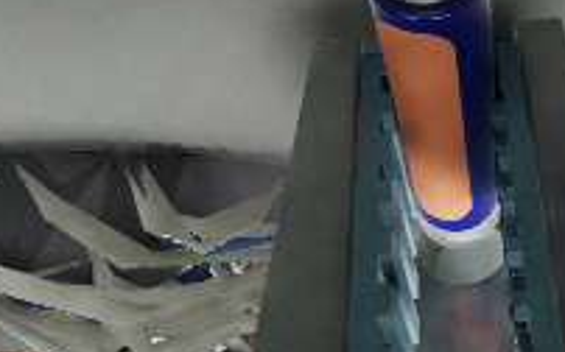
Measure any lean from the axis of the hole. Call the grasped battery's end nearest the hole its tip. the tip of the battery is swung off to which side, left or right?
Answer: left

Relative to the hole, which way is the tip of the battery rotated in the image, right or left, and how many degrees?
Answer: Left, 5 degrees

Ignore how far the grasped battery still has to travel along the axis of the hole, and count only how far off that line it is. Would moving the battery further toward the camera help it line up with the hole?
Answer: Yes

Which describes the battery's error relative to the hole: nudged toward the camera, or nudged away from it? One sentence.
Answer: It's nudged away from the camera.
